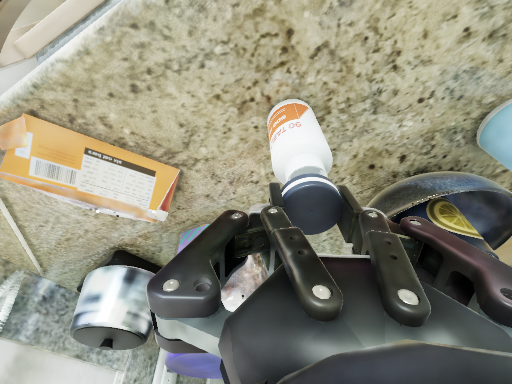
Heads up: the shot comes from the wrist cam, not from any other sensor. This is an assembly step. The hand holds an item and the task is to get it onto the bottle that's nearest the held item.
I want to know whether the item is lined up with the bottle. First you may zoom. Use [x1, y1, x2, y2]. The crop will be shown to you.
[240, 120, 370, 250]
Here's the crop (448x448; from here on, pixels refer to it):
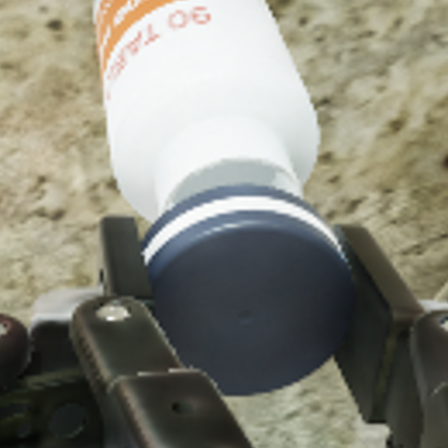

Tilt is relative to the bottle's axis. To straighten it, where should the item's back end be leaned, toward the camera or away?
It should be leaned away from the camera.

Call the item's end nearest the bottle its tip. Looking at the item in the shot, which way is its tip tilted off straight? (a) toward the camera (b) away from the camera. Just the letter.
b

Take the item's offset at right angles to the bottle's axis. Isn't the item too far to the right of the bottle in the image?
No

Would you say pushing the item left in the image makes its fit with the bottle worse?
Yes

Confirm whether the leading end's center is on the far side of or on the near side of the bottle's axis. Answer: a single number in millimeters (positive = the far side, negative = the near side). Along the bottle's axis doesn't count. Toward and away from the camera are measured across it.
-10.3
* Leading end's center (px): (234, 272)
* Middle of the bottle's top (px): (231, 213)
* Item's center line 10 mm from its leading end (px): (242, 303)
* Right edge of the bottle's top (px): (302, 194)
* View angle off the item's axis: 35.5°
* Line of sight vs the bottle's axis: 41.4°
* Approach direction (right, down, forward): [-0.03, -0.67, 0.74]
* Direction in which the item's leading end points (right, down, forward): [0.03, -0.54, 0.84]
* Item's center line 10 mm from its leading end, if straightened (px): (243, 309)
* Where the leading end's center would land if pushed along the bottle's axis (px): (210, 182)
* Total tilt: 9.7°
